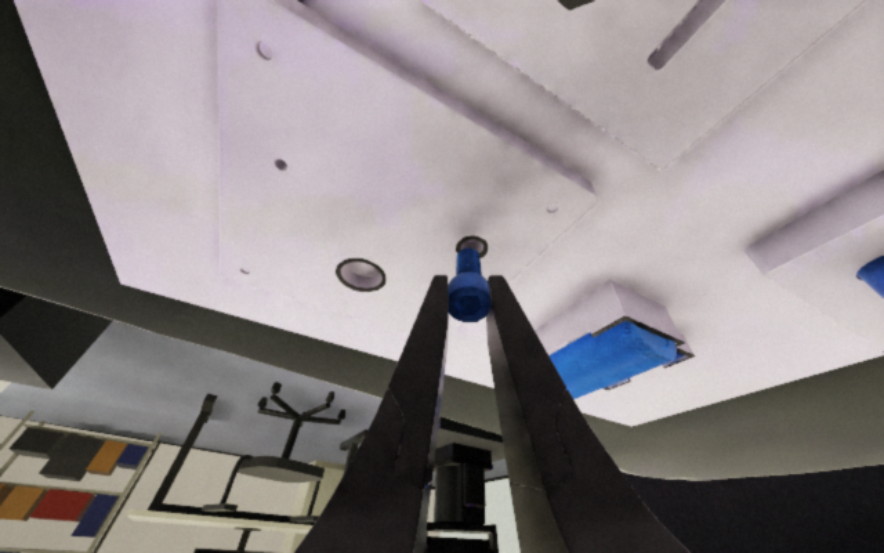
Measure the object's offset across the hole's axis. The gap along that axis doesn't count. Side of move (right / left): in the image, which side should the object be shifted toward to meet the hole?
Right

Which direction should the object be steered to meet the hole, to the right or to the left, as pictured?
It should be steered to the right.

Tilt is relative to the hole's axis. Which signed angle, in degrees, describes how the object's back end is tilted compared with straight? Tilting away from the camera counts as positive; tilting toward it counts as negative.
-16°

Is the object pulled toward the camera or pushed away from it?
pulled
